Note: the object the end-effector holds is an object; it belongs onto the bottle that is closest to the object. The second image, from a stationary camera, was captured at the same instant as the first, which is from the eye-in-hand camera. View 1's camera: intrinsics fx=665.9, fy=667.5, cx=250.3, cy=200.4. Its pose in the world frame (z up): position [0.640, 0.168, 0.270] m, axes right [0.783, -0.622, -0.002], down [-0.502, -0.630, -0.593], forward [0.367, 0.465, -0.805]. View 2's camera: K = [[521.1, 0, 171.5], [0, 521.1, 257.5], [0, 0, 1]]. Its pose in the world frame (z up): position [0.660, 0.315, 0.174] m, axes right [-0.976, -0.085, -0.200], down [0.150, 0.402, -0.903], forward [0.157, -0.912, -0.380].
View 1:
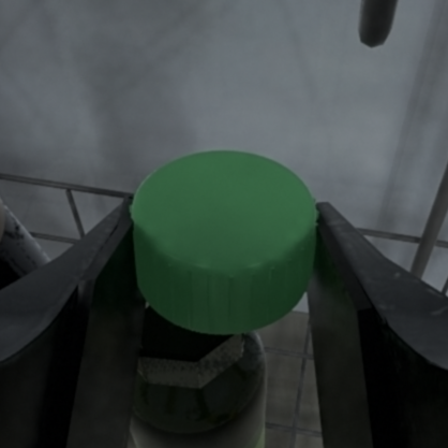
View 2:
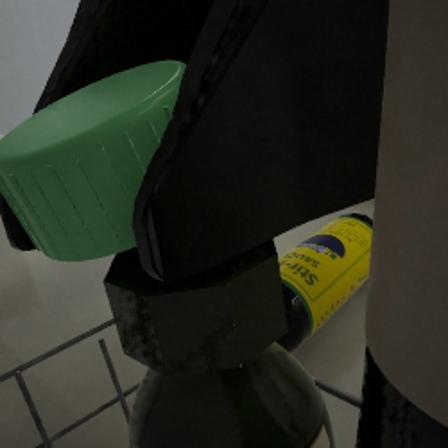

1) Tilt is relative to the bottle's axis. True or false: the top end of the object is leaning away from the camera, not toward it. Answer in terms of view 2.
False

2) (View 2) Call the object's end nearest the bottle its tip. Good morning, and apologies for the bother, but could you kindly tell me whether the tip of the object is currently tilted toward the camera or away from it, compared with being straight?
Away

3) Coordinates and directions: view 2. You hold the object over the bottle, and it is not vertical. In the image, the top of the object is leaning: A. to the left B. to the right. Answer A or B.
A

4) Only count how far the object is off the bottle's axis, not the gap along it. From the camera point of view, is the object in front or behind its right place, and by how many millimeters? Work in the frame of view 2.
Behind, 6.1 mm
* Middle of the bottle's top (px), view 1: (180, 297)
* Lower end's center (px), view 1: (223, 266)
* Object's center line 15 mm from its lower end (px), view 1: (224, 212)
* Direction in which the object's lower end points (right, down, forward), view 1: [-0.03, 0.77, 0.64]
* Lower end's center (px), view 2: (130, 199)
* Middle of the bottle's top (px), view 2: (188, 252)
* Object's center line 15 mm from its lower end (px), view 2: (92, 122)
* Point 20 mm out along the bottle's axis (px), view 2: (165, 138)
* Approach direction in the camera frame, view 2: [0.20, 0.90, 0.38]
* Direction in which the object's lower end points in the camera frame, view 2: [0.38, 0.79, 0.49]
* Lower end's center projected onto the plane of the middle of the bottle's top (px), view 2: (143, 249)
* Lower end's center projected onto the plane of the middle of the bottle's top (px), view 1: (225, 289)
